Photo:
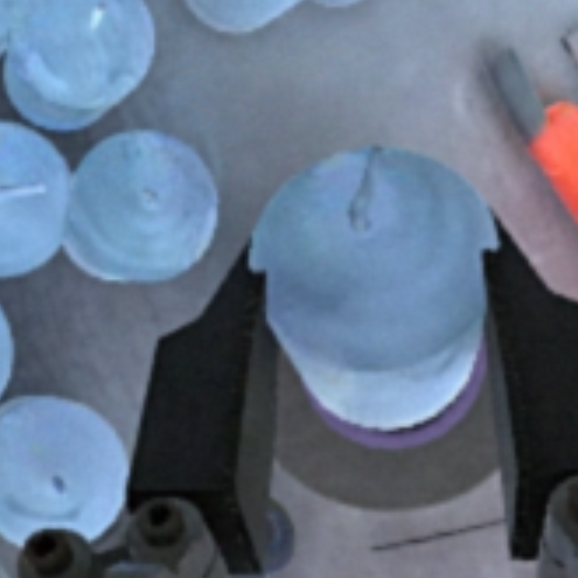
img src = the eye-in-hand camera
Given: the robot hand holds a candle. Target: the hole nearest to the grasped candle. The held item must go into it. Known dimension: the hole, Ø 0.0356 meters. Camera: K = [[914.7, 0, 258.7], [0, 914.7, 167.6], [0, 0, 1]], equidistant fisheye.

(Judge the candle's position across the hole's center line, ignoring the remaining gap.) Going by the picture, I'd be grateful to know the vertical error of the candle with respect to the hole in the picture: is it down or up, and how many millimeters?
Down, 2.6 mm
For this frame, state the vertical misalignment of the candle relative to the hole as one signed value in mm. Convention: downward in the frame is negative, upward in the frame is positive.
-2.6 mm
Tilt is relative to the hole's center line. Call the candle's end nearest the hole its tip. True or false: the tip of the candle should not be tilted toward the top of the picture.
False
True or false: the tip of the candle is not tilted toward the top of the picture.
True
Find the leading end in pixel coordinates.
(387, 347)
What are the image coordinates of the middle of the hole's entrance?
(392, 354)
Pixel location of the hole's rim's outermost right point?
(471, 351)
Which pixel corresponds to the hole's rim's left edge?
(313, 357)
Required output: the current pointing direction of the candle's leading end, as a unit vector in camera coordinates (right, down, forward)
[0.18, 0.54, 0.83]
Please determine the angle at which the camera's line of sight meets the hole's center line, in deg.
7.0
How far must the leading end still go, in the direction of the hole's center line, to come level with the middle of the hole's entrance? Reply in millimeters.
Hard to tell from nearly end-on: roughly 16 to 37 mm. A look from the side would settle it.
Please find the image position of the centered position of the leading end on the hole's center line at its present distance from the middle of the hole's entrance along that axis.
(384, 334)
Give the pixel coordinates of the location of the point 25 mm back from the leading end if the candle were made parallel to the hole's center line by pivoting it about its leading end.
(379, 329)
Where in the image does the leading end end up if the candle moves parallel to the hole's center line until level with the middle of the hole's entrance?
(395, 365)
